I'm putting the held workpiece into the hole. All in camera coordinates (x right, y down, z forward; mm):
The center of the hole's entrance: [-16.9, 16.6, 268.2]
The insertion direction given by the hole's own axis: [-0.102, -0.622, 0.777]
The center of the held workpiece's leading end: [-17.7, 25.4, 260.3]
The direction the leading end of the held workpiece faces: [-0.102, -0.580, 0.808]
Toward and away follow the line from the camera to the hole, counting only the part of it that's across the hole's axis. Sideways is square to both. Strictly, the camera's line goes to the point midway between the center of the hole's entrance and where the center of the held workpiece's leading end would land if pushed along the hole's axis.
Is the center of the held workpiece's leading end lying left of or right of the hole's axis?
Left
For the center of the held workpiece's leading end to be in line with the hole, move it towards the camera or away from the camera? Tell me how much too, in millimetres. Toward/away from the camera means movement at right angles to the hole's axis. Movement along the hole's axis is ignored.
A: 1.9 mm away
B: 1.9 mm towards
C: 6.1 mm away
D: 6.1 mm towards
B
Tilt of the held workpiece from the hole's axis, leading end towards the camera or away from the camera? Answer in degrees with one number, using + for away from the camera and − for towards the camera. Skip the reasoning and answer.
3
